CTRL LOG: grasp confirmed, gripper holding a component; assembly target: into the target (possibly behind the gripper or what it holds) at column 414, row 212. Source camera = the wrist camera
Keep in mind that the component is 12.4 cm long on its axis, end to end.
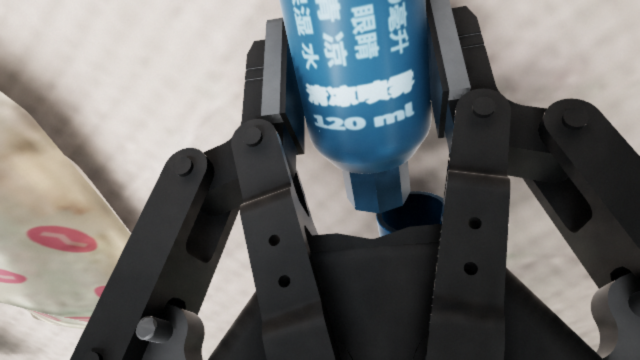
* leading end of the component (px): [378, 194]
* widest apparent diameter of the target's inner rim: 66 px
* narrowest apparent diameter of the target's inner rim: 39 px
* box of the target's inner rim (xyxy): [381, 193, 447, 232]
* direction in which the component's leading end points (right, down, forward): [0.18, 0.83, 0.52]
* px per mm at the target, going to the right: 2.8
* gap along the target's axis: 11.0 mm
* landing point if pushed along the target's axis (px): [381, 219]
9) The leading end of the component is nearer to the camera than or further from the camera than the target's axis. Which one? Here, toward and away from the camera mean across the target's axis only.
nearer
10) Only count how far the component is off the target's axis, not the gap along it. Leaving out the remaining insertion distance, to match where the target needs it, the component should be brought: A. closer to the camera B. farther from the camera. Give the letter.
B
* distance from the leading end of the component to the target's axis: 12.5 mm
